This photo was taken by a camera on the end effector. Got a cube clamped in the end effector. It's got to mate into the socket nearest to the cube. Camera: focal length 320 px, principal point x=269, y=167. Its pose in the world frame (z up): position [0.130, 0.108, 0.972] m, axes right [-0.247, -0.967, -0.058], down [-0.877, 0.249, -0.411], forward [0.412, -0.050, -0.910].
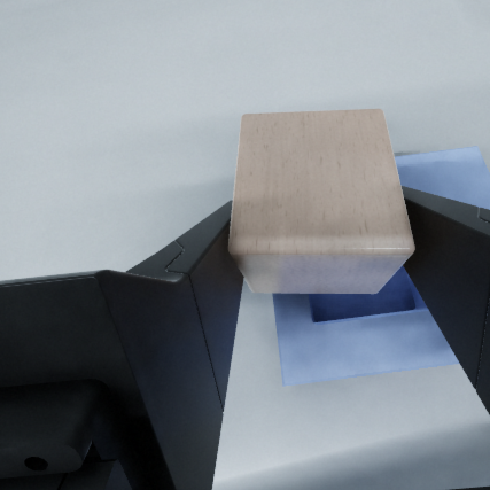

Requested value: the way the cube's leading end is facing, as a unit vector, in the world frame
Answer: [-0.16, 0.02, -0.99]
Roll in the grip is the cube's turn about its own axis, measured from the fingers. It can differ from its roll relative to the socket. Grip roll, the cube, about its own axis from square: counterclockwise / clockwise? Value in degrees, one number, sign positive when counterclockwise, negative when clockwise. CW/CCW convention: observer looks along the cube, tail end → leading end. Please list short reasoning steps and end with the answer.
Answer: Across its leading end, its midline runs from x=254, y=232 to x=369, y=232
Square in the fingers, that would run from x=254, y=238 to x=367, y=226
So it's rolled about 6° clockwise
Answer: -6
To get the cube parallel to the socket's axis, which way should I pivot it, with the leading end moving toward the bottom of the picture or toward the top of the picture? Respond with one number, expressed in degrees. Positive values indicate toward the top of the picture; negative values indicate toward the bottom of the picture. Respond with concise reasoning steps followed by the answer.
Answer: Leading end at x=310, y=232
30 mm back along its center line: x=313, y=196
If it were straight, that would be at x=316, y=210
The difference has a component of 14.5 px toward the top of the picture
At about 3.09 px/mm, that's 14.5 / 3.09 = 4.7 mm
Its tail end leans asin(4.7 / 30) = 9° that way, so its leading end points toward the bottom of the picture
Answer: +9
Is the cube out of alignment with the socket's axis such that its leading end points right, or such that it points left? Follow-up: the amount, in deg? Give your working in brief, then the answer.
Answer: Leading end at x=310, y=232
30 mm back along its center line: x=313, y=196
If it were straight, that would be at x=316, y=210
The difference has a component of 2.3 px left
At about 3.24 px/mm, that's 2.3 / 3.24 = 0.7 mm
Its tail end leans asin(0.7 / 30) = 1° that way, so its leading end points right
Answer: 1 degree right
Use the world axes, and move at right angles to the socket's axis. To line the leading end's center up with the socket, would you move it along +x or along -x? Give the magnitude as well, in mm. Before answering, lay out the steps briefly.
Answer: Move right ≈ 21.7 mm, along [-0.25, -0.97, 0.00]
Move toward the bottom of the picture ≈ 4.8 mm, along [-0.97, 0.25, 0.00]
x: 21.7 × -0.25 + 4.8 × -0.97 = -10.1 mm
Answer: 10.1 mm -x
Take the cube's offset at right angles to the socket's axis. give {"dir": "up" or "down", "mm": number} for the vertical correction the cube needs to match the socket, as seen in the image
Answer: {"dir": "down", "mm": 4.8}
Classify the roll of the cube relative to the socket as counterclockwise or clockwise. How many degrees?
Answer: 8 degrees clockwise
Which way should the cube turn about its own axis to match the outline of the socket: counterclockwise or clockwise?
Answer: Counterclockwise
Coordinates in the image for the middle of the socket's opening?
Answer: x=361, y=250
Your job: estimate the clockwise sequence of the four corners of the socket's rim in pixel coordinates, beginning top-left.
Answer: x=293, y=200, x=403, y=185, x=442, y=308, x=313, y=325
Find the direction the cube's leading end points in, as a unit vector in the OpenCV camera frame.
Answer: [0.08, 0.55, 0.83]
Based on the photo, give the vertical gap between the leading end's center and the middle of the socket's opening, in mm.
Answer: 12.4
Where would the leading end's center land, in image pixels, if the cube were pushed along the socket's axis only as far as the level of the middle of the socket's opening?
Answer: x=309, y=239
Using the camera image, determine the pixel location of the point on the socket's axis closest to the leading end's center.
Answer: x=368, y=244
